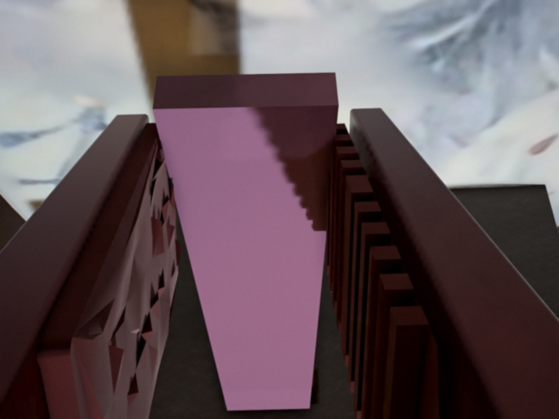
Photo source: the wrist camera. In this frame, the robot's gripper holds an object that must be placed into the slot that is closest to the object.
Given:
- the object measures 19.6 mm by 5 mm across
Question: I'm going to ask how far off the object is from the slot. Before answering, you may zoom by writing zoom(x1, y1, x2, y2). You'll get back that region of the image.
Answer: zoom(170, 209, 380, 419)
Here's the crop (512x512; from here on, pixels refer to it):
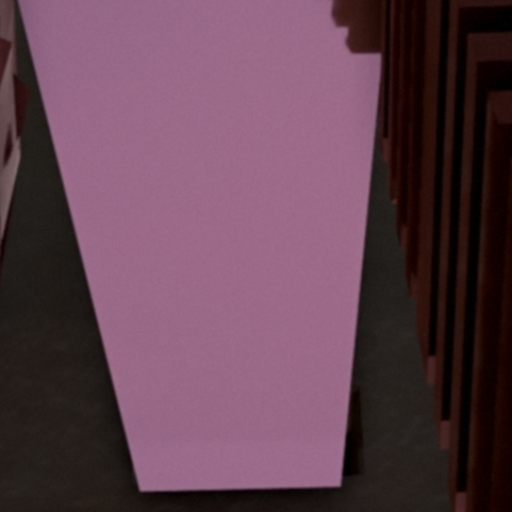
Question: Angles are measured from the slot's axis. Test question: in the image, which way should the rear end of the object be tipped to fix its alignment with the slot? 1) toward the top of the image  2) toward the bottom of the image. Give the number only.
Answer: 2
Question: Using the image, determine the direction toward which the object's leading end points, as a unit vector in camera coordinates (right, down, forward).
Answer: [0.01, 0.57, 0.82]
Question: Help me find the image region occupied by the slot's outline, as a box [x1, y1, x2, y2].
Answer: [133, 385, 365, 483]
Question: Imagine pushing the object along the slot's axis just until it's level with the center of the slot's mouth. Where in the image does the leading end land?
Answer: (240, 473)
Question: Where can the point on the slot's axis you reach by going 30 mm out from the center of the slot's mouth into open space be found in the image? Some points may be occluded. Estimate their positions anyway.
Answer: (244, 359)
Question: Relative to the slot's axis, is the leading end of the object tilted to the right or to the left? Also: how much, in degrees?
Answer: 1 degree right
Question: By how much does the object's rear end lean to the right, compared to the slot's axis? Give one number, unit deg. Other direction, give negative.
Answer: -1
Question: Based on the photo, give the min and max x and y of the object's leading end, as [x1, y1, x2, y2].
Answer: [140, 436, 340, 491]
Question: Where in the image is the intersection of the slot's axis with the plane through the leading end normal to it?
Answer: (247, 422)
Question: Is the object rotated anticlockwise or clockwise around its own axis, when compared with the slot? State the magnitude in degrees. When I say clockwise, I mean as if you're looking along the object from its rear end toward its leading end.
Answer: 1 degree clockwise
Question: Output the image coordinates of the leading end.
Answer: (240, 463)
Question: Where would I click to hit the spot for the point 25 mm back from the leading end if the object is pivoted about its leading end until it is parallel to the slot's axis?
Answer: (236, 405)
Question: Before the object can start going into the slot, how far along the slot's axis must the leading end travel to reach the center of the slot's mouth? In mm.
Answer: Hard to tell when looking along the axis: about 1 to 19 mm. A look from the side would help.
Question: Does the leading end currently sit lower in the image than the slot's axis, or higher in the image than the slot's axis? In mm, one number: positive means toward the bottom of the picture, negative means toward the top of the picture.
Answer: 4.0
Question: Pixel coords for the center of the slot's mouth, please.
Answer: (247, 434)
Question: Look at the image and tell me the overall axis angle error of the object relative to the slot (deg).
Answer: 7
